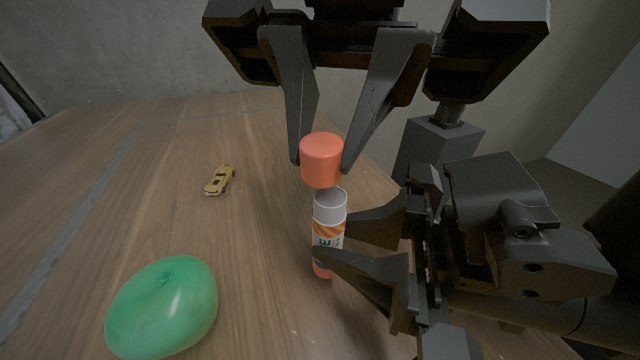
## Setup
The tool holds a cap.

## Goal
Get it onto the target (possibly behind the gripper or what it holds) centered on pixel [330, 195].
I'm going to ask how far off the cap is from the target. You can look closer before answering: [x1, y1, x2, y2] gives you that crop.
[240, 110, 370, 240]
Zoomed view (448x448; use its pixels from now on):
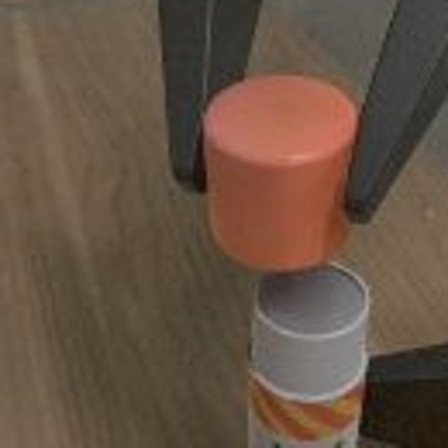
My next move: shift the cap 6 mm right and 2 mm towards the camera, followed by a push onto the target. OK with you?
Not yet. Swing the cap's back end 6° away from the camera, pivoting on its lower end. Then make that move, and slide it straight on.
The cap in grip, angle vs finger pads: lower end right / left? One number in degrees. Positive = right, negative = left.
0
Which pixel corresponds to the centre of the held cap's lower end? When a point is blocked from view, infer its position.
(281, 220)
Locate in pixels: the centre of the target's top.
(310, 295)
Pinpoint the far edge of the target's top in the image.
(311, 257)
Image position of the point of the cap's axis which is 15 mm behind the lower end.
(281, 158)
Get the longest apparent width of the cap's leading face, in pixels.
140
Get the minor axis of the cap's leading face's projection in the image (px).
94
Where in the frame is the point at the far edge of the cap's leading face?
(284, 176)
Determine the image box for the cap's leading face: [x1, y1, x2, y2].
[211, 177, 351, 271]
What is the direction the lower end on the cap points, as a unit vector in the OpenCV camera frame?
[0.02, 0.72, 0.69]
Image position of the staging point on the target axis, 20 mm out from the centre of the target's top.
(314, 217)
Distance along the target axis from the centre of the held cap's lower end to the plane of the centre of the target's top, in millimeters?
18 mm
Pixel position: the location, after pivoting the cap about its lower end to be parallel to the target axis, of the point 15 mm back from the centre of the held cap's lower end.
(283, 154)
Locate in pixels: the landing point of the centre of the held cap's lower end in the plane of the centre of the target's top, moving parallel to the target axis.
(280, 287)
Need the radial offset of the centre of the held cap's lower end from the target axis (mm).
7
